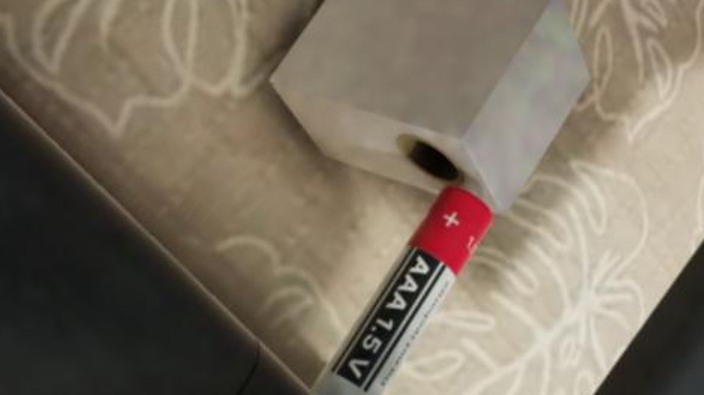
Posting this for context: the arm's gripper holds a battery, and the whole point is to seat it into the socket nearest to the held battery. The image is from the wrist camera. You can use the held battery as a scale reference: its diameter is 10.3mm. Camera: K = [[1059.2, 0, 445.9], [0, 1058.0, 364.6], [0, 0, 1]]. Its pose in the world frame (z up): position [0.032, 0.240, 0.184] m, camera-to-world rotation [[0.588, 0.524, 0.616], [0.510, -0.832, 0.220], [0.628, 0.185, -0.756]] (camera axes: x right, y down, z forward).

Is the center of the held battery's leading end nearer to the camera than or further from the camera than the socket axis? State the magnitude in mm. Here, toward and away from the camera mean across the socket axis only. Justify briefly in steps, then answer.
Leading end at (471, 197), socket at (430, 160)
Gap along the axis ≈ 2.9 mm
Pushed straight in, it lands at (480, 184)
Its miss has a component of 7.5 px nearer to the camera
Scale that way ≈ 2.16 px/mm
Offset = 7.5 / 2.16 = 3.5 mm
Answer: 3.5 mm nearer

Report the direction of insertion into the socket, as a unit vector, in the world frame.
[0.00, 1.00, 0.00]

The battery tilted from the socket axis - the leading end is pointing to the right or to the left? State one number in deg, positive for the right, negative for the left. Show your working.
Leading end at (471, 197)
30 mm back along its center line: (379, 341)
If it were straight, that would be at (380, 341)
The difference has a component of 0.9 px to the left
At about 6.06 px/mm, that's 0.9 / 6.06 = 0.1 mm
Its tail end leans asin(0.1 / 30) = 0° that way
Answer: 0

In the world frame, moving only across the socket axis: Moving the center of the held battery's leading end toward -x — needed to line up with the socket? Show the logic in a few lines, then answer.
Move to the right ≈ -9.5 mm, along [0.83, 0.00, 0.56]
Move further from the camera ≈ 3.5 mm, along [0.56, 0.00, -0.83]
x: -9.5 × 0.83 + 3.5 × 0.56 = -5.9 mm
Answer: yes

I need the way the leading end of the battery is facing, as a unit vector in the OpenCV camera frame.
[0.51, -0.83, 0.22]

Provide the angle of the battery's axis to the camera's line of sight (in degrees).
69

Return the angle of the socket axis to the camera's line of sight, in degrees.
68

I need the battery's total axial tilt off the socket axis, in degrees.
0
